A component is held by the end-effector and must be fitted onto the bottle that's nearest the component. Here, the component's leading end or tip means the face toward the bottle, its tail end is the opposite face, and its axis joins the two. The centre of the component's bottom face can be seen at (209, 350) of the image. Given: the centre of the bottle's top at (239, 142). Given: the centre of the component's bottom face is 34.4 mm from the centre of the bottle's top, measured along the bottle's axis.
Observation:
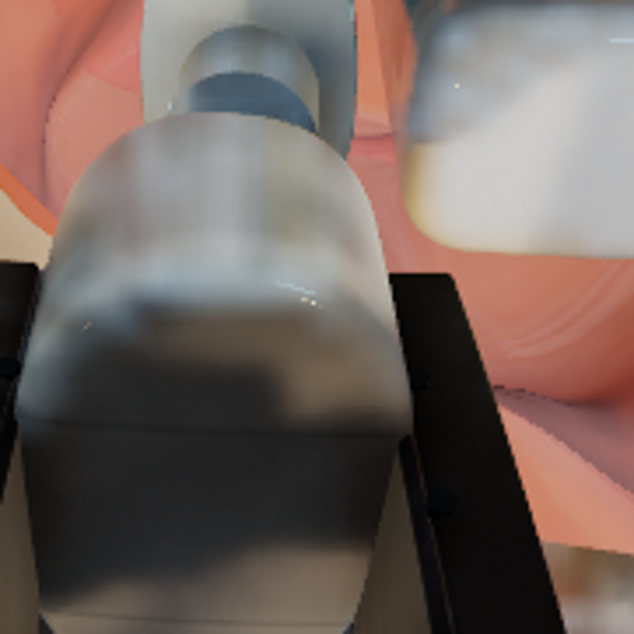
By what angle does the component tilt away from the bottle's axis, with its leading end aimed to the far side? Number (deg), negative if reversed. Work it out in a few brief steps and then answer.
Leading end at (209, 350)
20 mm back along its center line: (205, 529)
If it were straight, that would be at (179, 532)
The difference has a component of 5.9 px to the near side
At about 8.52 px/mm, that's 5.9 / 8.52 = 0.7 mm
Its tail end leans asin(0.7 / 20) = 2° that way, so its leading end points to the far side
Answer: 2
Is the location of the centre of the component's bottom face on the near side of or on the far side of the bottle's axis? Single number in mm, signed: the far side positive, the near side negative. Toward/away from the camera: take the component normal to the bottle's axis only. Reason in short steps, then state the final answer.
Leading end at (209, 350), bottle at (239, 142)
Gap along the axis ≈ 34.4 mm
Pushed straight on, it lands at (239, 155)
Its miss has a component of 12.5 px to the far side
Scale that way ≈ 7.55 px/mm
Offset = 12.5 / 7.55 = 1.7 mm
Answer: 1.7
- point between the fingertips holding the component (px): (208, 369)
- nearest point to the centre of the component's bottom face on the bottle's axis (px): (210, 336)
